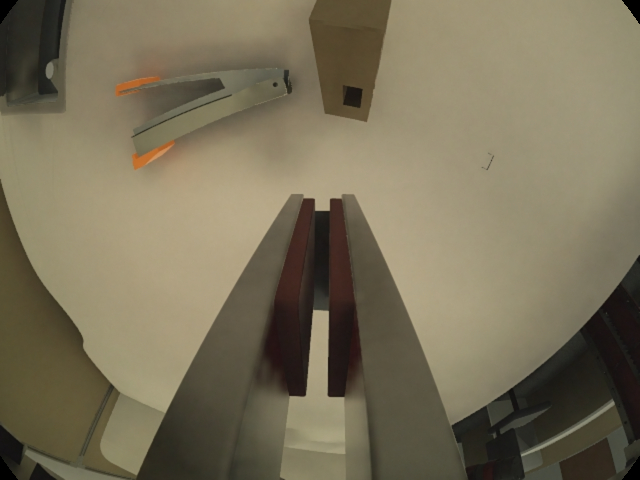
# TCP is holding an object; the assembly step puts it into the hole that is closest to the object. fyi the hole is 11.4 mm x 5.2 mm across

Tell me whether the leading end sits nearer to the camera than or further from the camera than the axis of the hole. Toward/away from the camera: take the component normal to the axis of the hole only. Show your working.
Leading end at (324, 211), hole at (352, 97)
Gap along the axis ≈ 32.7 mm
Pushed straight in, it lands at (350, 104)
Its miss has a component of 7.6 px further from the camera
Scale that way ≈ 1.6 px/mm
Offset = 7.6 / 1.6 = 4.7 mm
Answer: Further
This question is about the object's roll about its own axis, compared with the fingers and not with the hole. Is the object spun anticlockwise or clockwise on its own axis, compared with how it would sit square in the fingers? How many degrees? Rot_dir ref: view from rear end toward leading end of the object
7° anticlockwise
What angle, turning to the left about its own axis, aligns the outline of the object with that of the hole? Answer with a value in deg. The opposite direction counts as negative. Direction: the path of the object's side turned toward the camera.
-4
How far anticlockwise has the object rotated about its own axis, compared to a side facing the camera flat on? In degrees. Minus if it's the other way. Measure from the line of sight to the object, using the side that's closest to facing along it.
8
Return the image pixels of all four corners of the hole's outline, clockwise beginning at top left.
(342, 85), (362, 88), (360, 108), (342, 104)
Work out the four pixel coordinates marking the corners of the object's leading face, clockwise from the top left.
(314, 210), (329, 210), (334, 212), (320, 212)
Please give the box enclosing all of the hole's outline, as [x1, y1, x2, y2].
[342, 85, 362, 108]
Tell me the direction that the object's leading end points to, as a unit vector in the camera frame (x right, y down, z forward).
[0.01, -1.00, -0.06]
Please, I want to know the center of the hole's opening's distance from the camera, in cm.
7.7 cm
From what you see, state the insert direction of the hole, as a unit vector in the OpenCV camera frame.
[0.23, -0.97, -0.04]
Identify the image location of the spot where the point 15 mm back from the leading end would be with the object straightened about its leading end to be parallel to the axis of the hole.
(311, 265)
